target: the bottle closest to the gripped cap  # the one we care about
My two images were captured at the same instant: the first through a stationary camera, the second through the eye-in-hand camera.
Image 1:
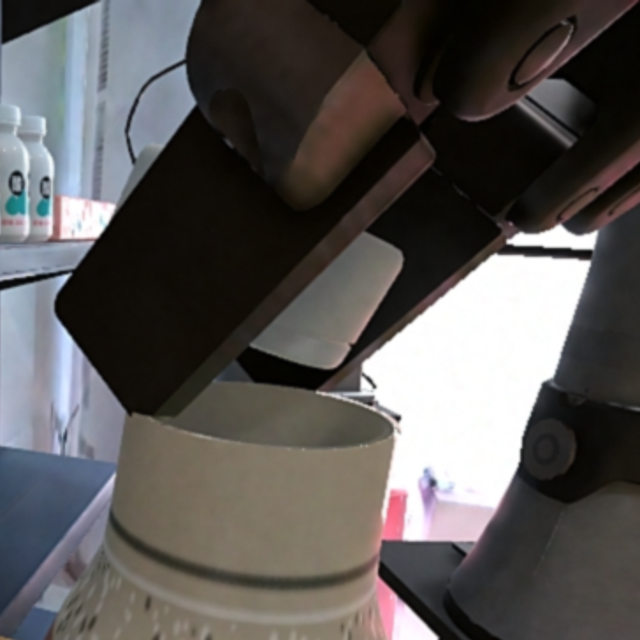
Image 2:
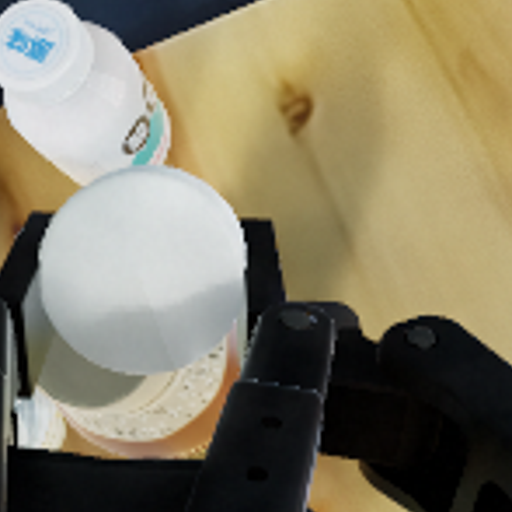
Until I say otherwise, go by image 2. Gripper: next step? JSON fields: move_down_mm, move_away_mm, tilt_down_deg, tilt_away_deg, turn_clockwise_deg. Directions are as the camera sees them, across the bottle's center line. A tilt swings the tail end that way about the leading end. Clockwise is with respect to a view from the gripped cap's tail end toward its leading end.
{"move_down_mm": 19.5, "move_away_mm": 8.6, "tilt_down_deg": -16, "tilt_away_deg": 15, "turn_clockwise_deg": 0}
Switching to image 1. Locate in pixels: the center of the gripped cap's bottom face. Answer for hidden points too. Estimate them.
(215, 306)
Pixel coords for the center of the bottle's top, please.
(256, 410)
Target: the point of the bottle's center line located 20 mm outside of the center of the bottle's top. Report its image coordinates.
(285, 236)
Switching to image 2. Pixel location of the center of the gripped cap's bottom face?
(148, 261)
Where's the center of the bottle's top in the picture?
(88, 337)
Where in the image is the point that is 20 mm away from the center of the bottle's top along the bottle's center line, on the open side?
(55, 330)
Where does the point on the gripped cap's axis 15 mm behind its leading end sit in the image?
(140, 276)
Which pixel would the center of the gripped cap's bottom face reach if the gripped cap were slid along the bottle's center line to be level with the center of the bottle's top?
(159, 269)
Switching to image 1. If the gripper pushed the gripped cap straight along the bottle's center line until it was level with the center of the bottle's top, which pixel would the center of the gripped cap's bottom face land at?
(206, 373)
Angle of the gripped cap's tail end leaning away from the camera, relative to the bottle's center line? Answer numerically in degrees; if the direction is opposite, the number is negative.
-1
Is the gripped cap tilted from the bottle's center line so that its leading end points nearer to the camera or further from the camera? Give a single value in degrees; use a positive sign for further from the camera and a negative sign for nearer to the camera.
1
